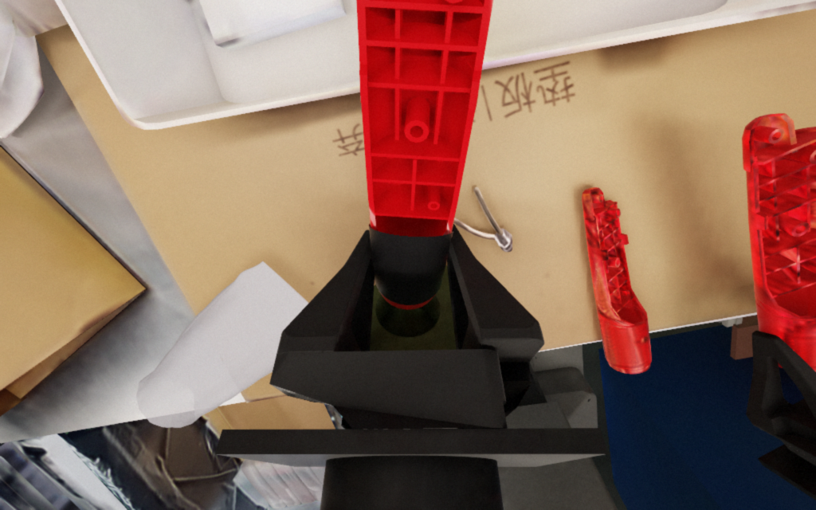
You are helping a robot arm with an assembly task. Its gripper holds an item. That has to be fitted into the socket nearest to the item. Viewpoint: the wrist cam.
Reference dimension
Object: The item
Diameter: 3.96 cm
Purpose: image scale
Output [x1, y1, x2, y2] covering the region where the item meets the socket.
[200, 30, 570, 400]
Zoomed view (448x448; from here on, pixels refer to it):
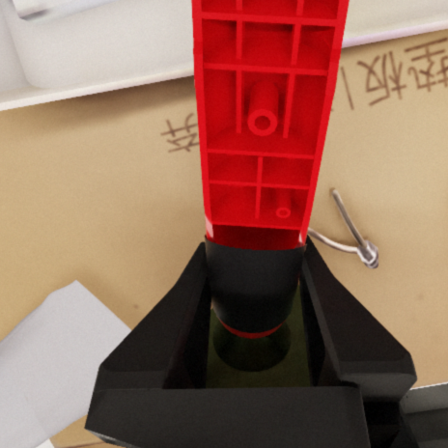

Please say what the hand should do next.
Tilt the item's rear end 7° away from the camera, pivoting on its leading end. Move the item 6 mm toward the camera. Then push it straight in.

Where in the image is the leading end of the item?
[251, 306]

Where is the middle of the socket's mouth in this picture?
[252, 336]

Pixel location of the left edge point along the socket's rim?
[212, 335]

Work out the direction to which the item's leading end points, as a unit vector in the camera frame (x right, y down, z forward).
[-0.03, 0.59, 0.80]

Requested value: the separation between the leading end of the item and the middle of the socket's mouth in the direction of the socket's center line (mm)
17 mm

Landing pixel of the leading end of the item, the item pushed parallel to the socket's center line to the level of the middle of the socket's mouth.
[251, 326]

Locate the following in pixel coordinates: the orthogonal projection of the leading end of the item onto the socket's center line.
[252, 317]

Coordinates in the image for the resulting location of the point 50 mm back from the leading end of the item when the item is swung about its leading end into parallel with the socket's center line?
[252, 230]

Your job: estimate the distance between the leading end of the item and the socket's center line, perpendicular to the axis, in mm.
6 mm
